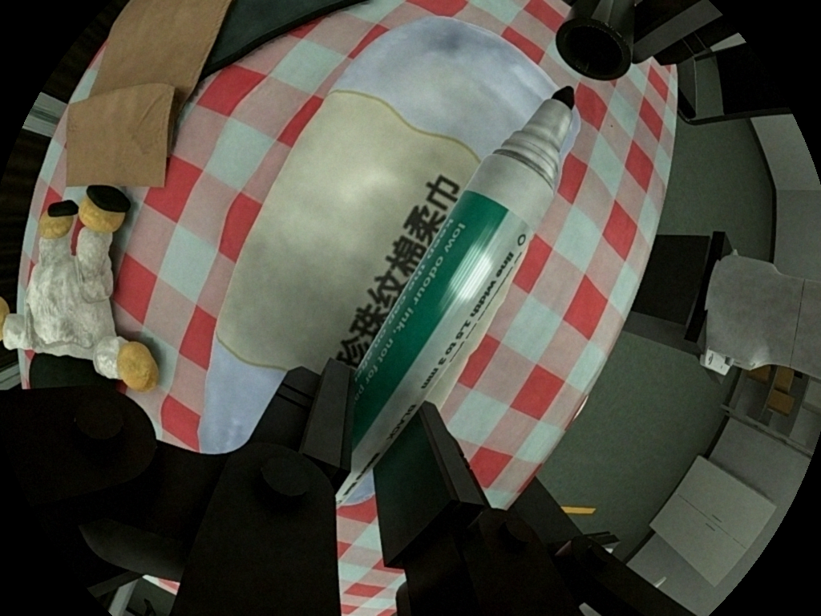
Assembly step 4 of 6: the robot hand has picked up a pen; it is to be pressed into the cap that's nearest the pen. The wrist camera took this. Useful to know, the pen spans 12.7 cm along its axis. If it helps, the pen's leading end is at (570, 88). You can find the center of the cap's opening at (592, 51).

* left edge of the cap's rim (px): (563, 39)
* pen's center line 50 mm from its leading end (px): (459, 276)
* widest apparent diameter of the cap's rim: 63 px
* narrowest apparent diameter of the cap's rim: 43 px
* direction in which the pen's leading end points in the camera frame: [0.50, -0.83, -0.23]
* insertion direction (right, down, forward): [0.46, -0.88, -0.08]
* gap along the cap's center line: 4.4 mm
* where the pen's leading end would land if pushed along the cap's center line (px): (574, 77)
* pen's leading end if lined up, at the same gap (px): (589, 62)
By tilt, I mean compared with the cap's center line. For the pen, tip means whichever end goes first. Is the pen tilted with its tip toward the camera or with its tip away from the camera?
It's tilted 8° with its tip toward the camera.
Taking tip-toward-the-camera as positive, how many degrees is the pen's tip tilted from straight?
8 degrees
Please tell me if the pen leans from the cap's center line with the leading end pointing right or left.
right
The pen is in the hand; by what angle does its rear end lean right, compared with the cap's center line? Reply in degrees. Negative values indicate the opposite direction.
-5
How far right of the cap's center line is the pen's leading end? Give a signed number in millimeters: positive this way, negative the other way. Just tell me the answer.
-1.7
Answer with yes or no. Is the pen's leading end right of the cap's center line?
no
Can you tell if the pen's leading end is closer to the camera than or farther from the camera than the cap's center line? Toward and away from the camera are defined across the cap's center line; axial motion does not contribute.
farther
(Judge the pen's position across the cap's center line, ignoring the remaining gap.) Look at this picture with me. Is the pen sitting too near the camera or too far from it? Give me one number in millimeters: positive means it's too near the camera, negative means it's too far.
-9.7 mm
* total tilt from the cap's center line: 9°
